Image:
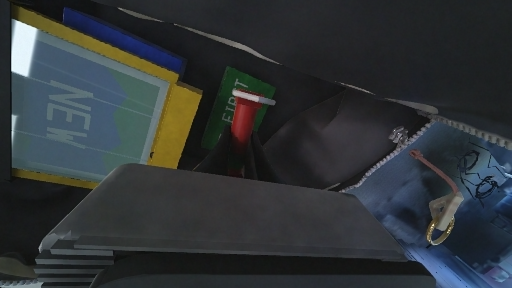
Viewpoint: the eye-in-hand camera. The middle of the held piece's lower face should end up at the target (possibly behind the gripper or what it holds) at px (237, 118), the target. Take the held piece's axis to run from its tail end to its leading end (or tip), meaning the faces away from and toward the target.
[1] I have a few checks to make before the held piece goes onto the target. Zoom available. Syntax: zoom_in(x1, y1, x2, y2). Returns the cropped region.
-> zoom_in(160, 30, 340, 210)
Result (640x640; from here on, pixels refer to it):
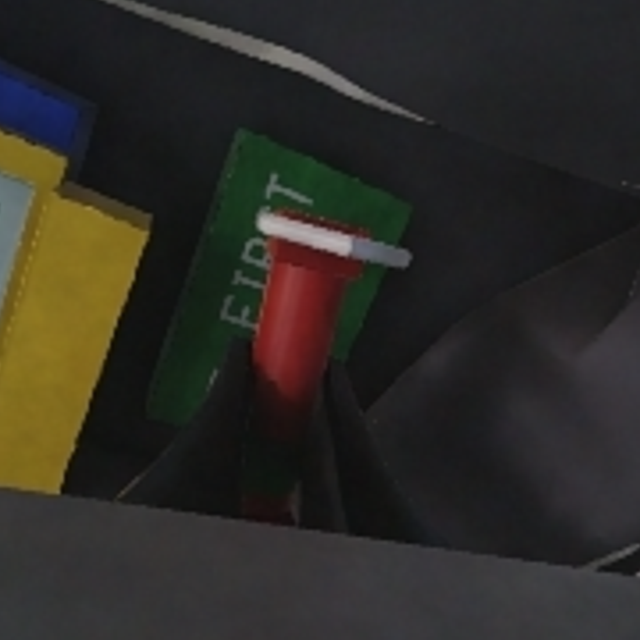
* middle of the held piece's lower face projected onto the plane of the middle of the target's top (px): (262, 334)
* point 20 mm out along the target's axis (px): (286, 334)

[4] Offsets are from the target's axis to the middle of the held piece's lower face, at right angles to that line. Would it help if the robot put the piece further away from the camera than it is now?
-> No

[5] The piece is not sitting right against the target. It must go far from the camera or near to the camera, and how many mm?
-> Near to the camera, by 4.7 mm.
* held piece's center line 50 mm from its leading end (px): (299, 440)
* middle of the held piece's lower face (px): (278, 378)

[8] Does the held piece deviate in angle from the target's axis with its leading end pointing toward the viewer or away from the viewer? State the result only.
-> away

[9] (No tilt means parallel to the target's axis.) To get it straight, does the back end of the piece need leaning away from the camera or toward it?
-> Away from the camera
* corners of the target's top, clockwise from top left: (244, 126), (416, 205), (302, 459), (144, 418)
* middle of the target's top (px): (277, 314)

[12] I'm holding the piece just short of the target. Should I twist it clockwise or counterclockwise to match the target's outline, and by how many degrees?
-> Clockwise, 8 degrees.

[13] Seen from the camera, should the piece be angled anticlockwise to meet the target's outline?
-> No
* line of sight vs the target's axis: 19 degrees
